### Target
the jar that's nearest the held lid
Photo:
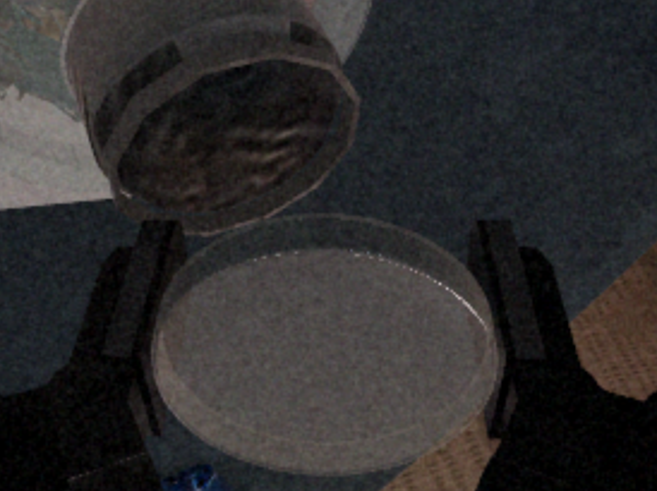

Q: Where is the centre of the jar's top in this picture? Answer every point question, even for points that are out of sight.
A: [238, 153]
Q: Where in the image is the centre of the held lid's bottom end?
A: [324, 345]
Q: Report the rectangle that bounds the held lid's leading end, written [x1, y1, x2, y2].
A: [157, 213, 492, 444]
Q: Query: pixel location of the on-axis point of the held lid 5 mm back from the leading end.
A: [324, 366]
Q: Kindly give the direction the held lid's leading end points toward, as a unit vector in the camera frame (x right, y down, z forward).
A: [0.05, -0.75, 0.66]
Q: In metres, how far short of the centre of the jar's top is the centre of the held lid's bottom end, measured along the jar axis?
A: 0.044 m
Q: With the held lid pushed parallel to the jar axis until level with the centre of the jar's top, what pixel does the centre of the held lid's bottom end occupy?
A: [239, 160]
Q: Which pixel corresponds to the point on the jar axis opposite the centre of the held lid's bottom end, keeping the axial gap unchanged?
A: [324, 339]
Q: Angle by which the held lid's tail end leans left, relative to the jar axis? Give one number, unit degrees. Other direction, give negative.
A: 18.9
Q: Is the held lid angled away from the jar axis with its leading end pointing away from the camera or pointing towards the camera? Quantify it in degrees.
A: Away, 22.5 degrees
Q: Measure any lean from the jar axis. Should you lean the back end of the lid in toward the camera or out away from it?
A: away
